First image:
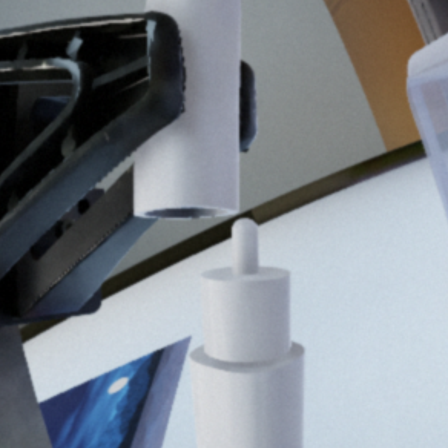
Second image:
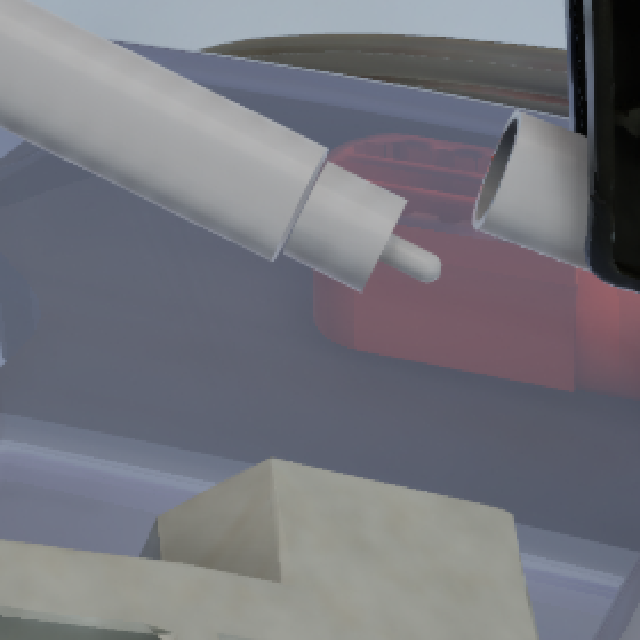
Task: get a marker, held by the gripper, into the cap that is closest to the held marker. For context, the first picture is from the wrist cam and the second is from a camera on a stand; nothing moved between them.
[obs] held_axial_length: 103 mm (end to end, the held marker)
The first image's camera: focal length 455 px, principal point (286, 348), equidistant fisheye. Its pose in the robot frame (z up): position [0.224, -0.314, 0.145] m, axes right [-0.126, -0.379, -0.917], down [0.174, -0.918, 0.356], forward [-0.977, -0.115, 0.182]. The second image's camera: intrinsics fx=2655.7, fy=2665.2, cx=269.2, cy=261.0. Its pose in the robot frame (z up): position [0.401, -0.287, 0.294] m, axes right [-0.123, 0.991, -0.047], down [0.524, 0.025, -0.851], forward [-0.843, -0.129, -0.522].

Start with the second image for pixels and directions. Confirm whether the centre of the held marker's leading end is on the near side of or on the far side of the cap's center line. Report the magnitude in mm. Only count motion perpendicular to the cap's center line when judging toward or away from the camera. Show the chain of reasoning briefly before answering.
The second image: leading end at (440, 274), cap at (496, 169)
The first image: leading end at (244, 217), cap at (186, 213)
Let g be the gap along the axis, d the offset away from the second image's camera, and s the offset downward in the second image
s ≈ 11.8 mm
In the second image it looks 1.6 mm out along the axis: 0.99 g + 0.14 d = 1.6
In the first image it looks 6.5 mm across the axis (right is positive): 0.76 d + 0.65 s = 6.5
Solving: g = 1.8 mm, d = -1.5 mm
=> 1.5 mm to the near side

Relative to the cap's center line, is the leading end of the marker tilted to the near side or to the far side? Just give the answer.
Near side

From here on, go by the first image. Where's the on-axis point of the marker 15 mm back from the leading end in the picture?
(247, 345)

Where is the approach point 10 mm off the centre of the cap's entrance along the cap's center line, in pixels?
(187, 288)

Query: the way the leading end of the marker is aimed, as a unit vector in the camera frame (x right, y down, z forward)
[0.00, -0.94, -0.33]

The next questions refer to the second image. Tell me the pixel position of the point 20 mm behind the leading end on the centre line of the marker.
(262, 186)

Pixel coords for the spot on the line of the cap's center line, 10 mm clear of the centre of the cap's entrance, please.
(404, 135)

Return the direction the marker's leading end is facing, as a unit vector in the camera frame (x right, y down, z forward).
[0.90, 0.44, -0.04]

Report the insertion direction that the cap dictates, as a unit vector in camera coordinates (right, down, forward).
[0.94, 0.35, 0.08]

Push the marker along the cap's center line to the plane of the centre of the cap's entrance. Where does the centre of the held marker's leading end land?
(457, 280)

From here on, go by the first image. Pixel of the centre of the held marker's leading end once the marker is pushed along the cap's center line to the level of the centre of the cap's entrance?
(244, 201)

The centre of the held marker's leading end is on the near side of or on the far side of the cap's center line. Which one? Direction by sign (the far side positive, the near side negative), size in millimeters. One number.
-9.5

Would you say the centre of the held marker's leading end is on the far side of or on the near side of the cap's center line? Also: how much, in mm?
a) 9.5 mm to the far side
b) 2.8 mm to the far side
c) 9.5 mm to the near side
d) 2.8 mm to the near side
c
